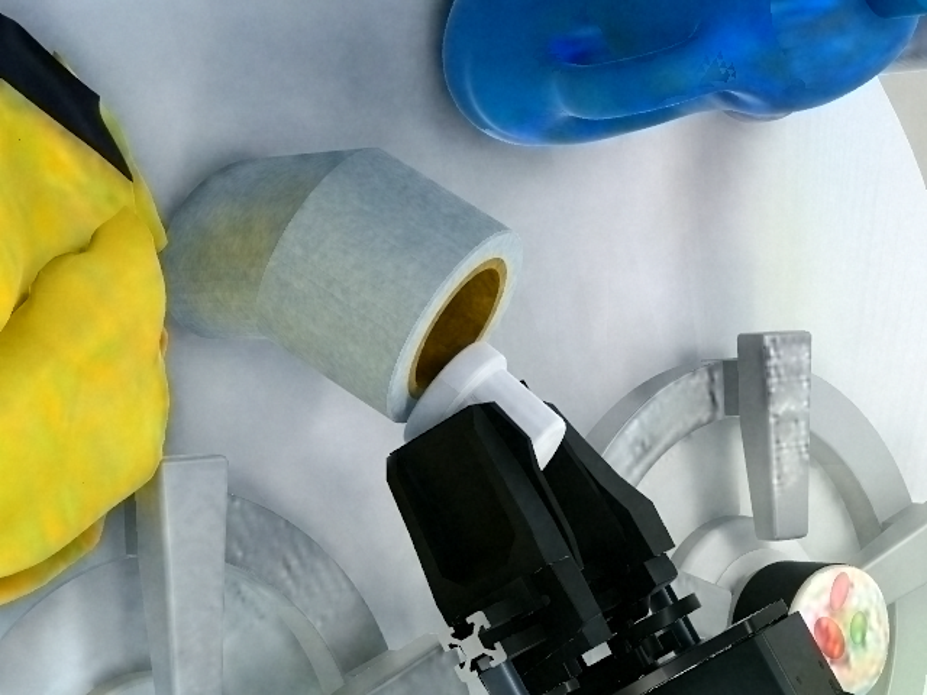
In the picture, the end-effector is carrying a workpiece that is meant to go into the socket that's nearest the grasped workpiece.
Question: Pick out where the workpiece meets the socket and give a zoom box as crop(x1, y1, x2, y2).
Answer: crop(200, 245, 650, 695)
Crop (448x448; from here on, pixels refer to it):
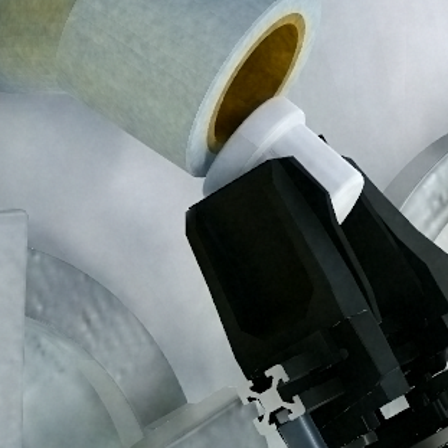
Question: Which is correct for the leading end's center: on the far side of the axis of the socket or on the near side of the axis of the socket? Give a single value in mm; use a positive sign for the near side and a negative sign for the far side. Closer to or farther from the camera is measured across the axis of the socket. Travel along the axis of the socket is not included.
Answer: -8
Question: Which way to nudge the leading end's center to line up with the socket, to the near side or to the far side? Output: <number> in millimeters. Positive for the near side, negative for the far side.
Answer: 8
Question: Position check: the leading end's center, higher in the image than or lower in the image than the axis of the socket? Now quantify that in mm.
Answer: 12 mm lower
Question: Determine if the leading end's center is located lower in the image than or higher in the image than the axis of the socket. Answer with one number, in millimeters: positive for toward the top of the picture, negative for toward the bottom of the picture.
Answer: -12
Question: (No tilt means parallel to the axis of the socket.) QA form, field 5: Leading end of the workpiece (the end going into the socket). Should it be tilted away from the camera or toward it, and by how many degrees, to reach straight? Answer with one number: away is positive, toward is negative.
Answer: 3°
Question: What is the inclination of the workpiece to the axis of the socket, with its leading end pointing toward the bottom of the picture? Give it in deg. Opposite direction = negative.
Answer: -5
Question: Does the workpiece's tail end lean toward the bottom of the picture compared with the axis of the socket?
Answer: yes
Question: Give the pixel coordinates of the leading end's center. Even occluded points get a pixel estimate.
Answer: (242, 145)
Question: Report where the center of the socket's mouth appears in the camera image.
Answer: (256, 83)
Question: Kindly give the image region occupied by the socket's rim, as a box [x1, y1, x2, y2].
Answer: [214, 23, 297, 143]
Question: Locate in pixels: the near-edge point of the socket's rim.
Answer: (238, 71)
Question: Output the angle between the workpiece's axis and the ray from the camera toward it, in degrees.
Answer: 76
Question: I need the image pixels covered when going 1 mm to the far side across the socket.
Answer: 1.6
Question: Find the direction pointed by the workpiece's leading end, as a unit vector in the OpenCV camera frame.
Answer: [-0.76, -0.60, 0.25]
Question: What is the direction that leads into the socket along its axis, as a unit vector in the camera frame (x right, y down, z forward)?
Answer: [-0.80, -0.52, 0.30]
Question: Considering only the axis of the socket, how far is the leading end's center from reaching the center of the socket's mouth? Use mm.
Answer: 2 mm
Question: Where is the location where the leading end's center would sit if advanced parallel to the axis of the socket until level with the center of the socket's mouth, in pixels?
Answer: (234, 140)
